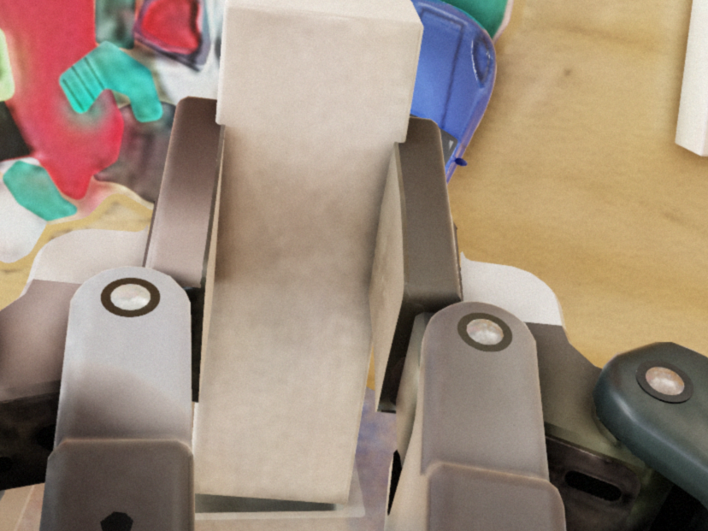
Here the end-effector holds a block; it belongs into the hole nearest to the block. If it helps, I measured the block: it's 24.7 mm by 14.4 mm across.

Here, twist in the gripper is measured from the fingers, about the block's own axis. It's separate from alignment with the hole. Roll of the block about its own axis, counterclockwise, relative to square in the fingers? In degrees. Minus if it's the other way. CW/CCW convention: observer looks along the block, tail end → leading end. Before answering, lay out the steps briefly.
Across its leading end, its midline runs from x=191, y=465 to x=345, y=477
Square in the fingers, that would run from x=191, y=465 to x=345, y=477
So it's rolled about 0°
Answer: 0
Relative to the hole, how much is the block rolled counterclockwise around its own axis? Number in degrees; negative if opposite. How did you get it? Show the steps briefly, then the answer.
Across its leading end, its midline runs from x=191, y=465 to x=345, y=477
Matched to the hole, that would run from x=191, y=466 to x=344, y=476
So it's rolled about 1° clockwise
Answer: -1
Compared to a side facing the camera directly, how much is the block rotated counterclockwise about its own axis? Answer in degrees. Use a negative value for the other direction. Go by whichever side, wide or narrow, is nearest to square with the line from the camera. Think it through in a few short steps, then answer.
Across its leading end, its midline runs from x=191, y=465 to x=345, y=477
Square to the camera, that would run from x=192, y=463 to x=345, y=480
So it's rolled about 3° counterclockwise
Answer: +3
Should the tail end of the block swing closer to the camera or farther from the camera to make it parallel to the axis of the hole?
Farther
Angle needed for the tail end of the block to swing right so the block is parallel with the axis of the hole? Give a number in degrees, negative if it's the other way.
-5
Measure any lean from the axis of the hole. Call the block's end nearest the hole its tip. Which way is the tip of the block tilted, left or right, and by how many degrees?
Left, 5 degrees
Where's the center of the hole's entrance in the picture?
x=256, y=484
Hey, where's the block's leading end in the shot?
x=268, y=471
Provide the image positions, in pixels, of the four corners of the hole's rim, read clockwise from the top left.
x=175, y=461, x=336, y=459, x=344, y=510, x=166, y=513
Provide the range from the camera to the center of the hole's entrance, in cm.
17.4 cm
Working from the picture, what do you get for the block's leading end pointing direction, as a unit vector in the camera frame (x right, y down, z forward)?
[-0.12, 0.88, 0.45]
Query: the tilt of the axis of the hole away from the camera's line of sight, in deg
61°
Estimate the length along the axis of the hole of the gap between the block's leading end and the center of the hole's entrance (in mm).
2.5 mm
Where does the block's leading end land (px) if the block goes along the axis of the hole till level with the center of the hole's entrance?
x=268, y=485
